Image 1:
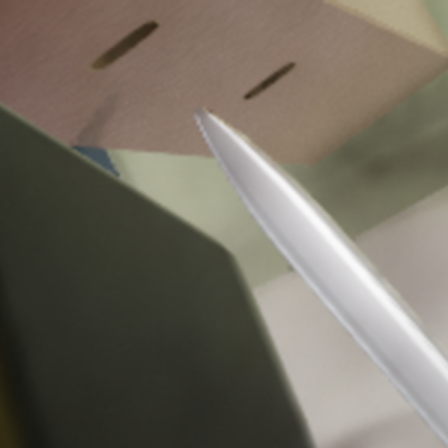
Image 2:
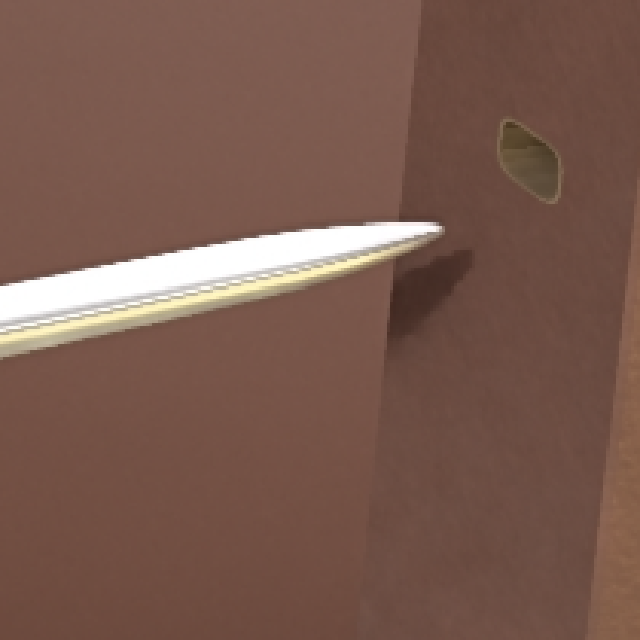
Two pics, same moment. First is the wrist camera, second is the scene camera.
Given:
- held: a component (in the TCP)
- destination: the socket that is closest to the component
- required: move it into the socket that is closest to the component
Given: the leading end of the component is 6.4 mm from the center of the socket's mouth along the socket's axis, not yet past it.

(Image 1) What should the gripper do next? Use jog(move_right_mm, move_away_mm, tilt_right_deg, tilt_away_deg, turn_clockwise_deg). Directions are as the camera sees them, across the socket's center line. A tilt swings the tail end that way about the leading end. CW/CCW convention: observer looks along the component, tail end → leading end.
jog(-2.0, -2.5, -7, 2, 0)
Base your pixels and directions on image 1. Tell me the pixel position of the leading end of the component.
(197, 110)
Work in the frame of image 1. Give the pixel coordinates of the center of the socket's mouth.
(125, 45)
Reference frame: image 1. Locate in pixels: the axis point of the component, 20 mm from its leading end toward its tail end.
(360, 298)
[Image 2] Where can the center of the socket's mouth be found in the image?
(529, 160)
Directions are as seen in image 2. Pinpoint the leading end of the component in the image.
(440, 228)
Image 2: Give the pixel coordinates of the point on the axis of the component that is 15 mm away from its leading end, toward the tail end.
(232, 272)
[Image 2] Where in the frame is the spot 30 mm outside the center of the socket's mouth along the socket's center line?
(75, 219)
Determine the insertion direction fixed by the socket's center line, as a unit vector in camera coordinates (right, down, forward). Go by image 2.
[0.86, -0.11, 0.49]
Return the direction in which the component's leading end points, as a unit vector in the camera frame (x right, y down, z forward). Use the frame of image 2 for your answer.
[0.79, -0.16, 0.59]
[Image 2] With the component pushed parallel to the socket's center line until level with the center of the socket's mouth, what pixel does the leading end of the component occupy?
(535, 215)
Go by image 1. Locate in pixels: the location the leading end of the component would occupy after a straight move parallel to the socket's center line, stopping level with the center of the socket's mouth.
(150, 40)
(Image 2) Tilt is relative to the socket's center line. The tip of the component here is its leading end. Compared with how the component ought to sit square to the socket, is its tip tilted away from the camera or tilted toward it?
Away from the camera
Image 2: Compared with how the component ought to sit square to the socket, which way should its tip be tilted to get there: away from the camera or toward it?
Toward it
